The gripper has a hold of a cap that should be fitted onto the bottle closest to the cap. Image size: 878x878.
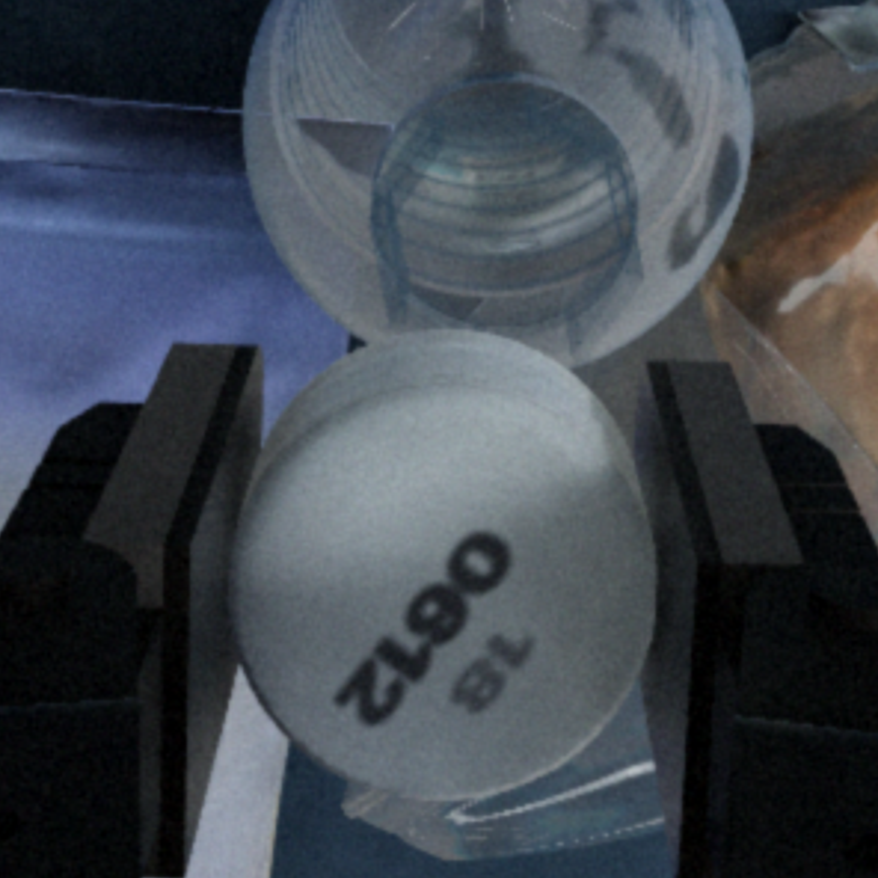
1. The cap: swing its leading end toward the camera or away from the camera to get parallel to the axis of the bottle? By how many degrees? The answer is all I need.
Toward, 5°
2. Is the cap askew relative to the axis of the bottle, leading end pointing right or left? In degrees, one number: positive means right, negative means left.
0
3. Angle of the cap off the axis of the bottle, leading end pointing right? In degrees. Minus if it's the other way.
0
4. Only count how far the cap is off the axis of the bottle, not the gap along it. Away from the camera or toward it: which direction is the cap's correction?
Toward the camera.
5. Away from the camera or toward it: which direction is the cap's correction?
Toward the camera.
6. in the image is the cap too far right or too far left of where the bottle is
too far left
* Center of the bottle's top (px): [507, 253]
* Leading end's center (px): [445, 514]
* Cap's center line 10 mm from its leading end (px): [443, 566]
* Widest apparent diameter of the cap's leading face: 391 px
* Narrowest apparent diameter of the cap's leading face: 376 px
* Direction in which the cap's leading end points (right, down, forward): [-0.03, -0.08, 1.00]
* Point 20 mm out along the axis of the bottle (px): [513, 334]
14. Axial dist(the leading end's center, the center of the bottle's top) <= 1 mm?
No
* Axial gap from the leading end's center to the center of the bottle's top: 25.7 mm
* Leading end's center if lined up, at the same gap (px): [515, 361]
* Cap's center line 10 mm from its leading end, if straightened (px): [444, 577]
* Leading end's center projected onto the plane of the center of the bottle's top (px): [447, 386]
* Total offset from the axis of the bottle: 13.7 mm
